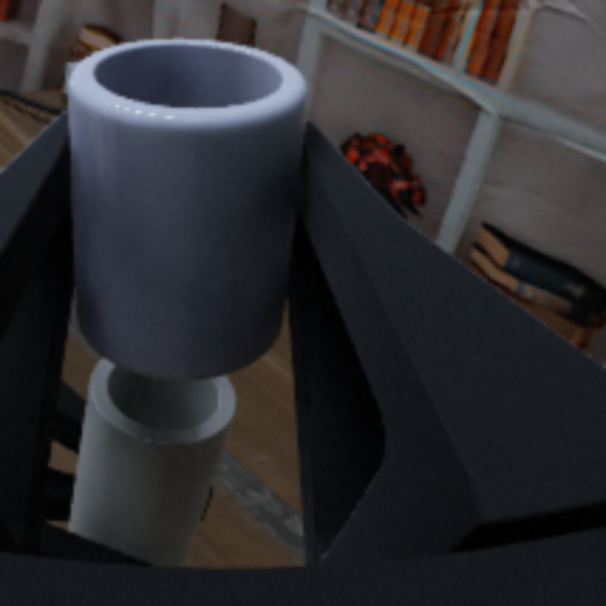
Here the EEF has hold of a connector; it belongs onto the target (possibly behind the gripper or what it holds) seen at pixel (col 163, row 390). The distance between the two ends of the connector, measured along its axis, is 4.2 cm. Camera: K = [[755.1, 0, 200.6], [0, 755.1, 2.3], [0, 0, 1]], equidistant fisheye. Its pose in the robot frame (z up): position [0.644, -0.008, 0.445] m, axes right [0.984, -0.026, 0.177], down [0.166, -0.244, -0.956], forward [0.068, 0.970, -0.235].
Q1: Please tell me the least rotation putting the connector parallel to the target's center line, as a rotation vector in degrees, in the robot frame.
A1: [0, 8, 0]

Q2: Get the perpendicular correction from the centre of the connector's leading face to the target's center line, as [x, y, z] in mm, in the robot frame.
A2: [0.1, 0.5, 0.0]

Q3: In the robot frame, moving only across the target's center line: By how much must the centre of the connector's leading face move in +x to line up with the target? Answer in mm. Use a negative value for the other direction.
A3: 0.1

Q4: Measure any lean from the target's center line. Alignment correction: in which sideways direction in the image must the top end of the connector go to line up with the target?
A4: Right

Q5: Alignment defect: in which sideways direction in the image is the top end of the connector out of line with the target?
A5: Left

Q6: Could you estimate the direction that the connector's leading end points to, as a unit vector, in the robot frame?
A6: [0.14, 0.01, -0.99]
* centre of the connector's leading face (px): [179, 315]
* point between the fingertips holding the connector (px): [186, 146]
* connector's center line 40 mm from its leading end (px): [188, 86]
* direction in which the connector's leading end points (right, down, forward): [-0.04, 0.97, 0.25]
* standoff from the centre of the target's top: 17.8 mm
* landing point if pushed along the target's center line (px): [163, 391]
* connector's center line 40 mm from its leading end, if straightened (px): [227, 90]
